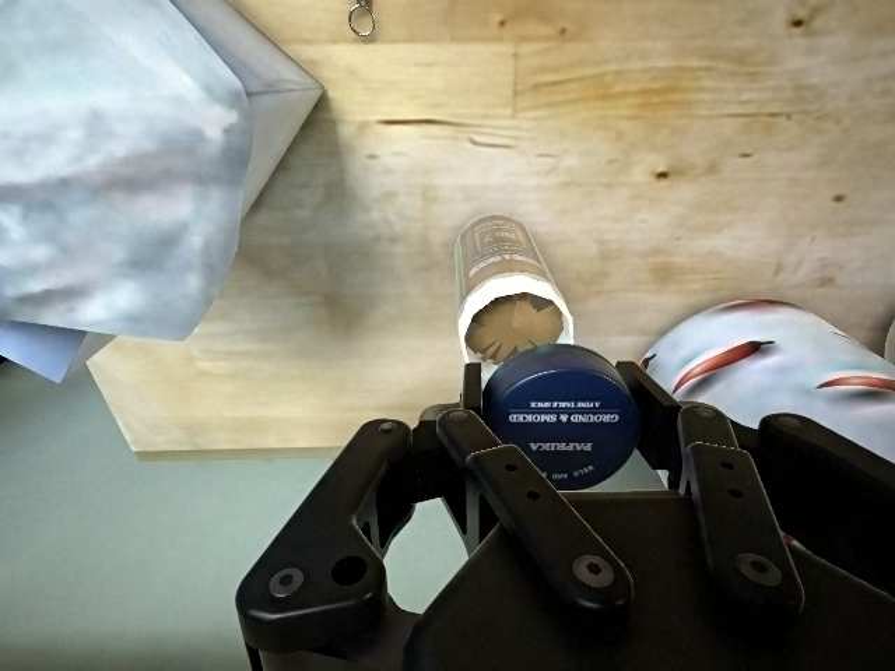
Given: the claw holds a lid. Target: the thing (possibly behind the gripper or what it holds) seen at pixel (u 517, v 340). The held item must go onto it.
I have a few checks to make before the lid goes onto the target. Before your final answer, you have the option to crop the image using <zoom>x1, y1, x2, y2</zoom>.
<zoom>360, 220, 660, 520</zoom>
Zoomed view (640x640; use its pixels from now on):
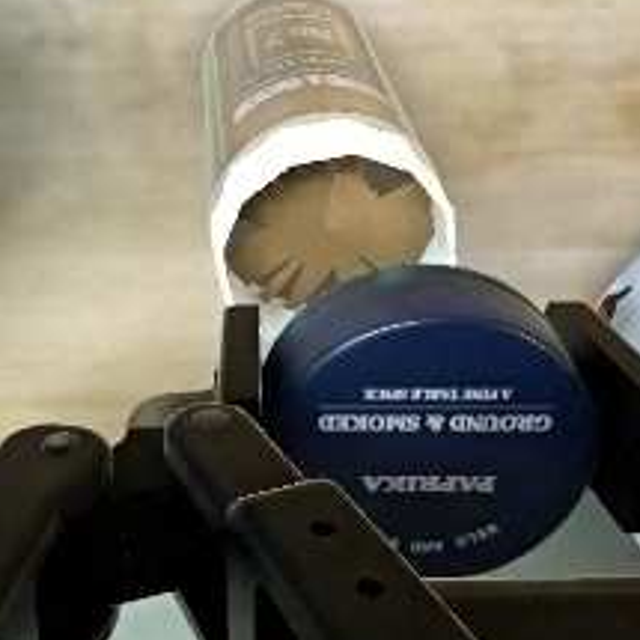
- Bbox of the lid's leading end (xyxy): [256, 263, 569, 522]
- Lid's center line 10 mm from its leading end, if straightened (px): (424, 443)

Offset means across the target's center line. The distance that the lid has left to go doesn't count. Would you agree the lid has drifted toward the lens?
No

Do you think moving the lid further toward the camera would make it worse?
No
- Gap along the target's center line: 29 mm

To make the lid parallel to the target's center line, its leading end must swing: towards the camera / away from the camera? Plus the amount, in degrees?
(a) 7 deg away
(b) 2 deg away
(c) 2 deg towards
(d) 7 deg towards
d
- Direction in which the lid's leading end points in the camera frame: [0.03, -0.42, 0.91]
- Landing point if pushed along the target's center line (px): (377, 304)
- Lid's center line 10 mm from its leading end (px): (422, 438)
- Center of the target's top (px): (336, 257)
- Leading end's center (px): (410, 402)

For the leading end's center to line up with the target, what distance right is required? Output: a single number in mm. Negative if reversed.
-5

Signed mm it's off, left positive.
-5 mm
